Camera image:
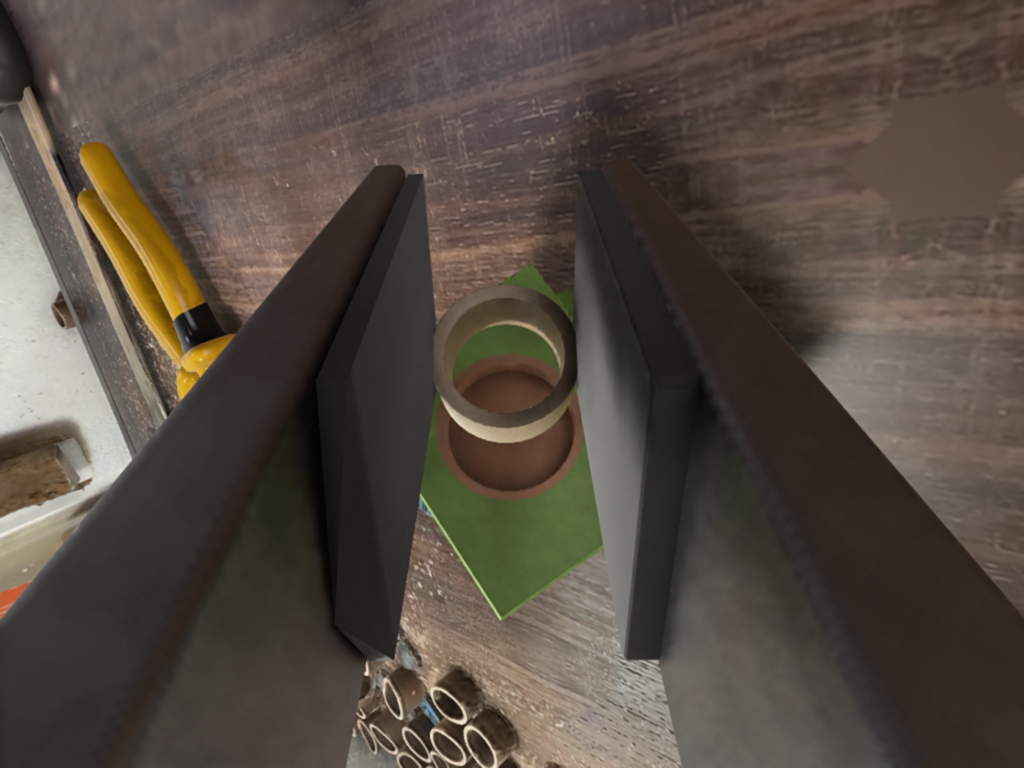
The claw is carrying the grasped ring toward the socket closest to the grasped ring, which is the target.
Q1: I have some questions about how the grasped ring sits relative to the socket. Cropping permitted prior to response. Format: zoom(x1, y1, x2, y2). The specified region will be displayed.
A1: zoom(380, 260, 650, 530)
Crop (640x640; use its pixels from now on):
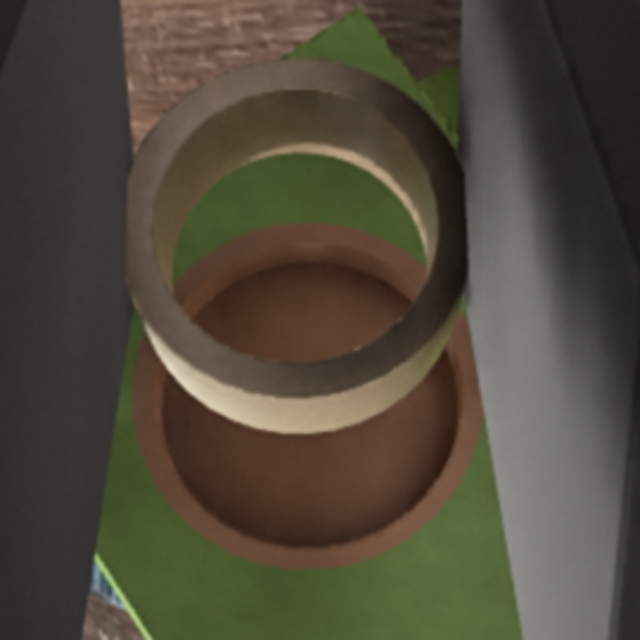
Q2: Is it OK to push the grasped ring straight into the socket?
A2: Yes. It's lined up and straight, so push it straight in.
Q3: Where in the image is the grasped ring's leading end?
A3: (299, 274)
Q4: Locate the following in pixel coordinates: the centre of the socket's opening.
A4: (307, 391)
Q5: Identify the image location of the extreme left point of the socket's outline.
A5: (152, 392)
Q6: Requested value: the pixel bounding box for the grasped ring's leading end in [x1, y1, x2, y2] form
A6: [139, 123, 461, 433]
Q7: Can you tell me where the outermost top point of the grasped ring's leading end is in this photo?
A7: (300, 122)
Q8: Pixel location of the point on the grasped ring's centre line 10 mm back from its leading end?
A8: (296, 228)
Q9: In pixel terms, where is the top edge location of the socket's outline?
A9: (307, 242)
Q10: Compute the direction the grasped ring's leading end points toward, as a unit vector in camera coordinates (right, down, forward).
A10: [0.01, 0.26, 0.97]
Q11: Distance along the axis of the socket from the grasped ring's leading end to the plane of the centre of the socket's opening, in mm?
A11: Unclear from nearly end-on: roughly 23 to 37 mm. A look from the side would help.
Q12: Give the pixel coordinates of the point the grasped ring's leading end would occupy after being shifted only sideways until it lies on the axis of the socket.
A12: (293, 299)
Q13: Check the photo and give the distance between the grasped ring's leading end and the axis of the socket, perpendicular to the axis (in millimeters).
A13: 2
